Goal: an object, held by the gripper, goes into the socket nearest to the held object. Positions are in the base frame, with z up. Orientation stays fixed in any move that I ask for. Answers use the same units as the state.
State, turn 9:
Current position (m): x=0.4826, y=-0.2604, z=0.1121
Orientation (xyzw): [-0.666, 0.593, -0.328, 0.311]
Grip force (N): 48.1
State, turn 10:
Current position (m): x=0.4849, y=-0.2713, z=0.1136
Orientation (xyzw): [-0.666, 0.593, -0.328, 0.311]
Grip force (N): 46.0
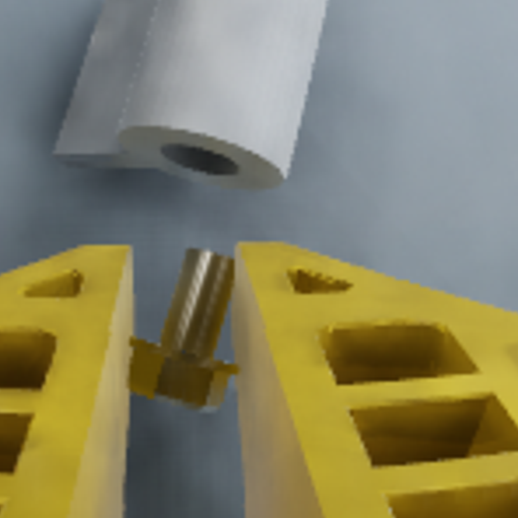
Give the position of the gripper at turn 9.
x=0.4826, y=-0.2604, z=0.1121
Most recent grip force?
46.0 N
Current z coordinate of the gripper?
0.1136 m
